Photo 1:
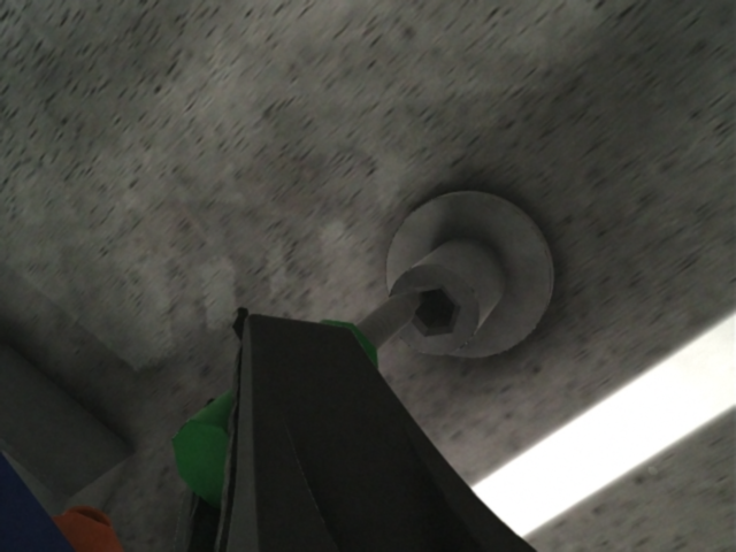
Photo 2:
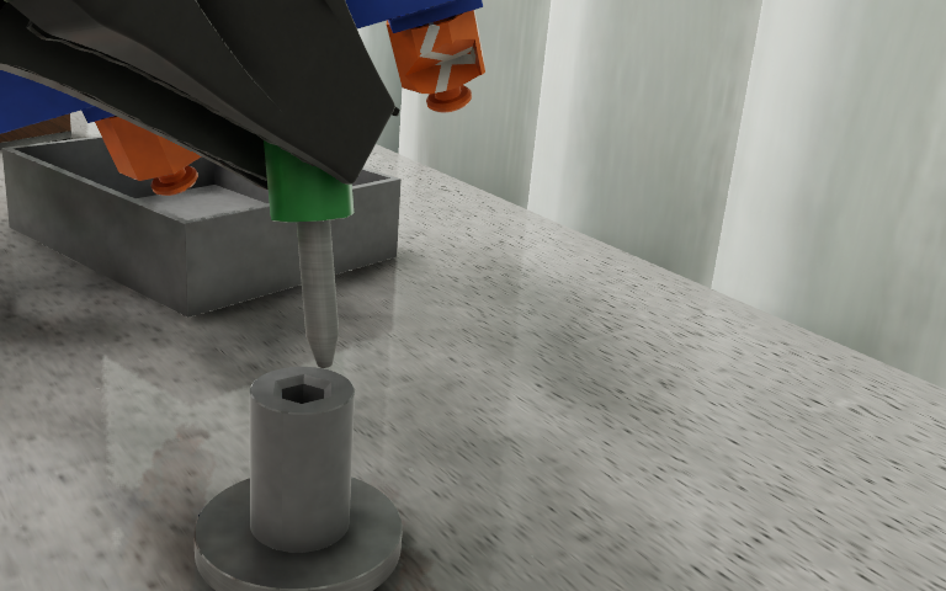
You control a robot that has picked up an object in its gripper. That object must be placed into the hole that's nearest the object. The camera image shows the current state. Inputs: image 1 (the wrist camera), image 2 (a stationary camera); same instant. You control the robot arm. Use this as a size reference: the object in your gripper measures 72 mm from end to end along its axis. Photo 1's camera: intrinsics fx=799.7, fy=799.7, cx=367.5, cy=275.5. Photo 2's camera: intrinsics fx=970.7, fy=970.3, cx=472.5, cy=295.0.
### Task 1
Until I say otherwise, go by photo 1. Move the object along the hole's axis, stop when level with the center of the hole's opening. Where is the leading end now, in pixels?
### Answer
[418, 293]
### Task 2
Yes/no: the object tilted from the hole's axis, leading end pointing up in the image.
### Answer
yes
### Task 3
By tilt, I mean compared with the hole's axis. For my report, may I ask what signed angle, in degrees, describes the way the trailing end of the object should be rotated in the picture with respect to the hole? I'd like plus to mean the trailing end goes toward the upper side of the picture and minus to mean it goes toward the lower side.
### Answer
+8.6°
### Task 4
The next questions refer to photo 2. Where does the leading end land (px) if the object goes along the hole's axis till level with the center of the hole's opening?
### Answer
[324, 383]
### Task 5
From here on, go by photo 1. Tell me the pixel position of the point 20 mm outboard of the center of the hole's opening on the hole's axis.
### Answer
[408, 335]
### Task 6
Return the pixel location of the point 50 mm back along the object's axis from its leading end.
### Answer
[291, 401]
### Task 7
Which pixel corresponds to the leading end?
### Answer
[413, 297]
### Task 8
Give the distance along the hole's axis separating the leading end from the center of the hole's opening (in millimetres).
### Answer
4.2 mm
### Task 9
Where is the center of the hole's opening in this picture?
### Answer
[432, 310]
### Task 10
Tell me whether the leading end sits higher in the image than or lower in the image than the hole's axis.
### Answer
higher
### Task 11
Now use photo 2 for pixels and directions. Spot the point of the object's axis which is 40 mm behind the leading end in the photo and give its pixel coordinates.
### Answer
[309, 179]
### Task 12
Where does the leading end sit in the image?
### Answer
[325, 366]
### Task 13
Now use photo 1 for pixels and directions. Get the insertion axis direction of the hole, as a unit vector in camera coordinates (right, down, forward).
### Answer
[0.33, -0.22, 0.92]
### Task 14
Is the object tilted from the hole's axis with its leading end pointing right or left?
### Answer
right
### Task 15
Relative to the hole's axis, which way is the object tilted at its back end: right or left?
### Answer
left
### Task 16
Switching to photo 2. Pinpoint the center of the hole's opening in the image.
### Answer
[302, 388]
